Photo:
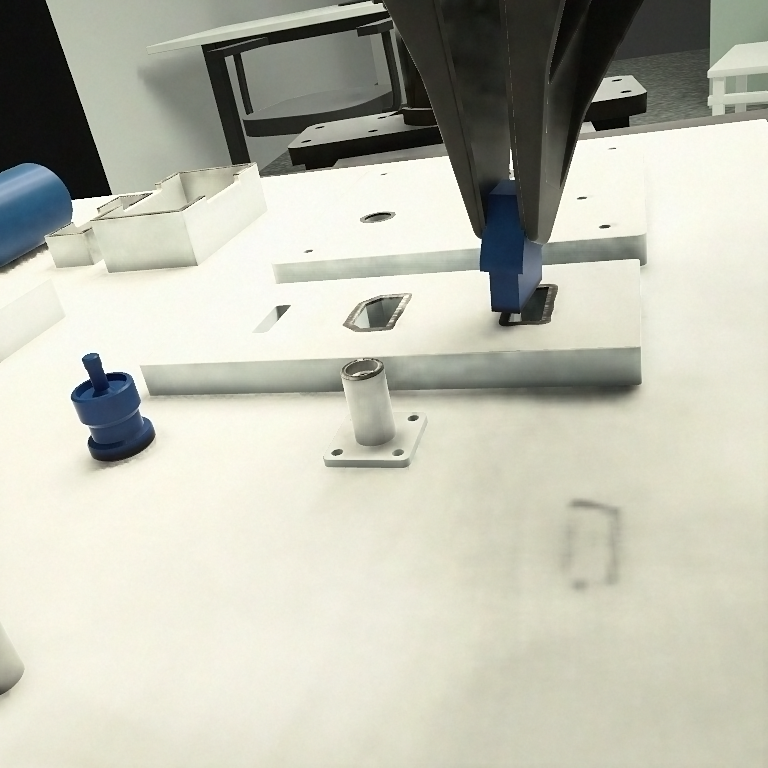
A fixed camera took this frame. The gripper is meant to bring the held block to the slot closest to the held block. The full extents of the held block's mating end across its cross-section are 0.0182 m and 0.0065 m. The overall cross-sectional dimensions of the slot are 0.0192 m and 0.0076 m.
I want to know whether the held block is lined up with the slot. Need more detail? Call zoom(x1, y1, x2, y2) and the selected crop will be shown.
zoom(380, 160, 630, 410)
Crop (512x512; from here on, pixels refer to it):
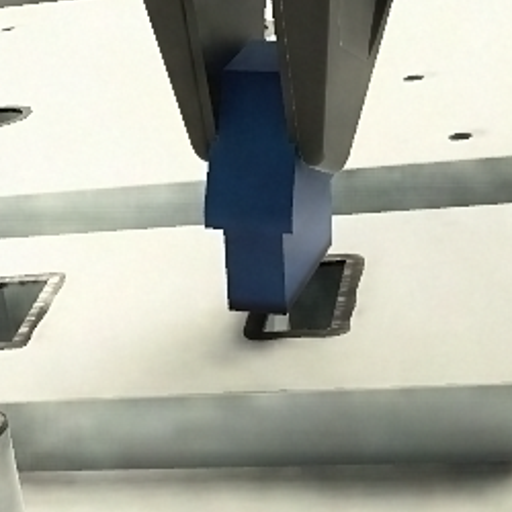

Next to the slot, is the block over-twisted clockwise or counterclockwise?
clockwise

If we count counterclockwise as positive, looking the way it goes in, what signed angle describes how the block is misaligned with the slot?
-10°

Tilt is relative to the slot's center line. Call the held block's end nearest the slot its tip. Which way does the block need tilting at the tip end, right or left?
Right

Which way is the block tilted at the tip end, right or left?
Left

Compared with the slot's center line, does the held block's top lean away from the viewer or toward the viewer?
Toward

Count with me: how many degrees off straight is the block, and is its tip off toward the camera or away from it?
3 degrees, away from the camera.
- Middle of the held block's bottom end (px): (281, 276)
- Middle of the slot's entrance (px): (305, 294)
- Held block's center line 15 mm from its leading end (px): (276, 149)
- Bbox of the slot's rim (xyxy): [260, 259, 347, 332]
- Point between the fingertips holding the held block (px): (274, 165)
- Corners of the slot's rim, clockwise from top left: (282, 263), (347, 259), (331, 328), (260, 332)
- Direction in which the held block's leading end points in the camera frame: [0.13, 0.85, 0.52]
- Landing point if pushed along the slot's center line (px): (284, 300)
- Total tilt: 4 degrees
